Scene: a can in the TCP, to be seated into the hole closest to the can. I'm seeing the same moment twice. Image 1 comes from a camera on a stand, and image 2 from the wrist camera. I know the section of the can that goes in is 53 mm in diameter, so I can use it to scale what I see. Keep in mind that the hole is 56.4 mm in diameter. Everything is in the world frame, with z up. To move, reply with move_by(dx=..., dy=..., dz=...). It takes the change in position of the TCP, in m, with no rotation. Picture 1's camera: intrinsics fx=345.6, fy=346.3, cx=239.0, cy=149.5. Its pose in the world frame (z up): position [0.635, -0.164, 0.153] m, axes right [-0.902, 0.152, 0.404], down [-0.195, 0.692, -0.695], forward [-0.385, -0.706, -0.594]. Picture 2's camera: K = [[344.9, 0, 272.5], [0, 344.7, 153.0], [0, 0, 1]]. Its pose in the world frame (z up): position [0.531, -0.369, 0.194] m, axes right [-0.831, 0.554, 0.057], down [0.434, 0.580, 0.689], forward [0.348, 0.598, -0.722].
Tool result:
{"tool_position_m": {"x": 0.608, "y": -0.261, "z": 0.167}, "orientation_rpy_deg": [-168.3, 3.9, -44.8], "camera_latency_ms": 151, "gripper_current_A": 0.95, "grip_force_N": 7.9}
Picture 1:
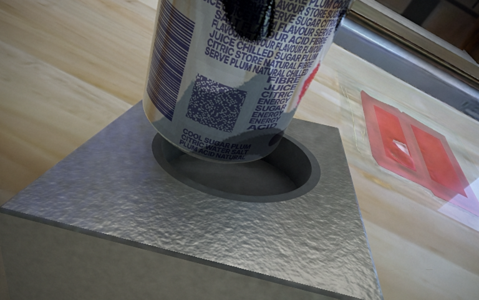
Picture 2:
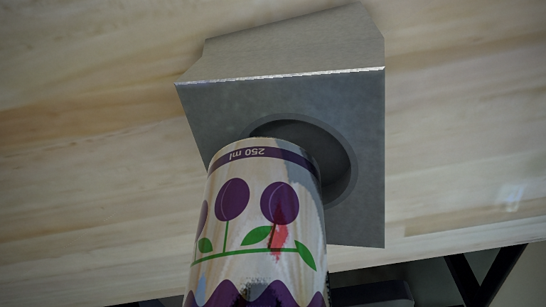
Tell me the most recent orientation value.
[-168.3, 3.9, -44.8]
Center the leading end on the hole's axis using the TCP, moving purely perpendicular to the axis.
move_by(dx=-0.009, dy=0.009, dz=0.004)
